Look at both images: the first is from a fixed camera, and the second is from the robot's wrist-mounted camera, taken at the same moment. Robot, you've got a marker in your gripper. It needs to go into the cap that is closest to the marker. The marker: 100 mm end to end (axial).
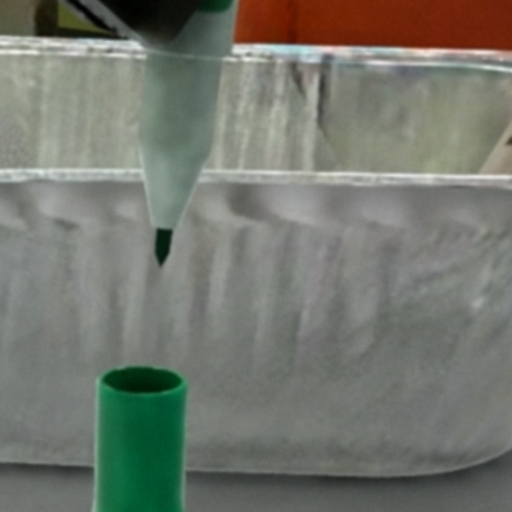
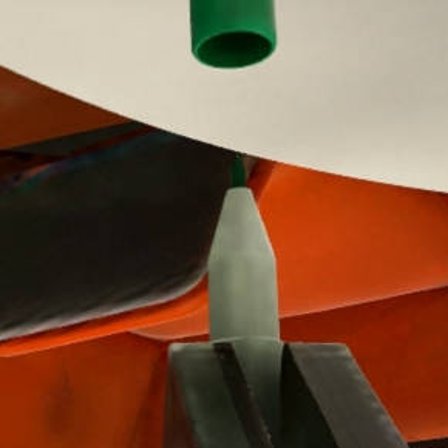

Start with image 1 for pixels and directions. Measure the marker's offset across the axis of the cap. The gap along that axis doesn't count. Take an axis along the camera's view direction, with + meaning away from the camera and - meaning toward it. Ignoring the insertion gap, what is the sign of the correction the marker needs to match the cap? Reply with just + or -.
-
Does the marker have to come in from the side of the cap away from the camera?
Yes
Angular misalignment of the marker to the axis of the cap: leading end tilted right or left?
Left
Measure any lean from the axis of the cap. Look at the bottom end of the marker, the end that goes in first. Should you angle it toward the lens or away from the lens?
away
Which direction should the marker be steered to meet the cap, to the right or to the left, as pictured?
It should be steered to the left.
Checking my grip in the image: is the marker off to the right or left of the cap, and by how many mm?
Right, 1.7 mm
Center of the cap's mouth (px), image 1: (142, 380)
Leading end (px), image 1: (160, 269)
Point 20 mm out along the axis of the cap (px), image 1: (146, 213)
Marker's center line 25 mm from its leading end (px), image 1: (185, 49)
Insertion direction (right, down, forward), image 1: [-0.02, 0.93, 0.35]
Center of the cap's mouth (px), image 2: (234, 49)
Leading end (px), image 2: (237, 152)
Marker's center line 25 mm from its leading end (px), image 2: (244, 347)
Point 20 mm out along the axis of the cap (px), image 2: (241, 196)
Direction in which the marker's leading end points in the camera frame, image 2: [0.00, -0.98, 0.18]
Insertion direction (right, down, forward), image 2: [0.01, -0.96, 0.27]
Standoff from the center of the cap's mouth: 13.3 mm
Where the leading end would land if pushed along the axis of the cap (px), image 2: (232, 57)
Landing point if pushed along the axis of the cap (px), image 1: (157, 378)
